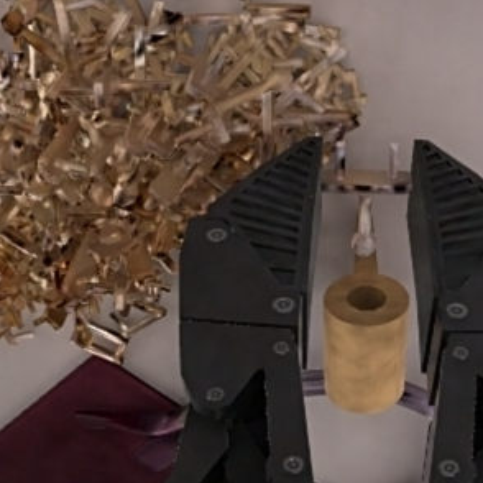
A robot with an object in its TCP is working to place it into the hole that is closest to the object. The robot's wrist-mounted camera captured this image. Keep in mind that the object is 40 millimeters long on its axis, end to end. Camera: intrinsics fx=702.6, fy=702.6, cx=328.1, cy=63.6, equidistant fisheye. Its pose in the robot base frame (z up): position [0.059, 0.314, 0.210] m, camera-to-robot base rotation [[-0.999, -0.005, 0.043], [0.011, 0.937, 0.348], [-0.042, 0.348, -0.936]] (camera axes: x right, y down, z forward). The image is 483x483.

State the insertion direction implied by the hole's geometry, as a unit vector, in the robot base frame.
[0.00, 1.00, 0.00]
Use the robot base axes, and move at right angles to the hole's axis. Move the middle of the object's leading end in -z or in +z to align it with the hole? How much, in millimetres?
18.1 mm +z
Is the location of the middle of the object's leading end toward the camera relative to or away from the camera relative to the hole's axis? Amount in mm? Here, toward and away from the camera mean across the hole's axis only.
18.1 mm away
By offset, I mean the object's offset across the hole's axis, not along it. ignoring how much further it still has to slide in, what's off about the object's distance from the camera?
it's too far
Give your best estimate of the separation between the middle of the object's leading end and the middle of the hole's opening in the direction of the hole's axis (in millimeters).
3.5
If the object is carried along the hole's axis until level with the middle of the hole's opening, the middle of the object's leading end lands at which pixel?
(363, 261)
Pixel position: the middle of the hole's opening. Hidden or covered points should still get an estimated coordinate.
(366, 298)
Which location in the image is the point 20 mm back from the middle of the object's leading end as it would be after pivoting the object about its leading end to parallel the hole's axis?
(364, 197)
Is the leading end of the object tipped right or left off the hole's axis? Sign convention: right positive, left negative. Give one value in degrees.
-1
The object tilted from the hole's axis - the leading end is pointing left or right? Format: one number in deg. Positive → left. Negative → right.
1
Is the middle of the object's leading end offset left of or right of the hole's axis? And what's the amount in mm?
1.1 mm left
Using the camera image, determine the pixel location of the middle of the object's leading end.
(363, 252)
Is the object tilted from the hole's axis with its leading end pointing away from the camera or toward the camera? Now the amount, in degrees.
5 degrees away
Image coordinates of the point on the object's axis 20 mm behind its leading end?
(365, 201)
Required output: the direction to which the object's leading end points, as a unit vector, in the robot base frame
[0.01, 1.00, -0.09]
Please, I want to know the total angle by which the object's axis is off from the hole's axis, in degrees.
5
